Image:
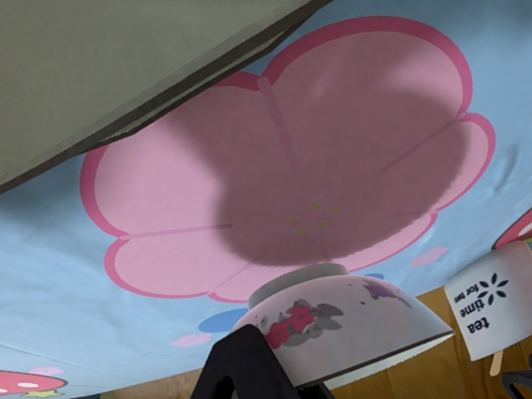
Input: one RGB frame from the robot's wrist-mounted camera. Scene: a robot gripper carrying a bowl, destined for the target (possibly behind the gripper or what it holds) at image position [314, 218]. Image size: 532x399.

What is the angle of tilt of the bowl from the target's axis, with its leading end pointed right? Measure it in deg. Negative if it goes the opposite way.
-1.5
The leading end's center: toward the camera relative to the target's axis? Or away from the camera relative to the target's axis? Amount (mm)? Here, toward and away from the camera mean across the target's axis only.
away, 11.2 mm
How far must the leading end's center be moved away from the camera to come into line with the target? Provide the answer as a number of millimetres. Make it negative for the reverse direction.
-11.2
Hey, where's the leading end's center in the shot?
(298, 290)
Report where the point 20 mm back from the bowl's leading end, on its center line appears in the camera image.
(316, 340)
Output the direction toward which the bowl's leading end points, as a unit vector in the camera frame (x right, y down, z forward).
[-0.28, -0.87, 0.42]
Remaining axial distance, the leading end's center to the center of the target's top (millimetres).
20.2 mm
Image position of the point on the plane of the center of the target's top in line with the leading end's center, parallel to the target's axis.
(283, 244)
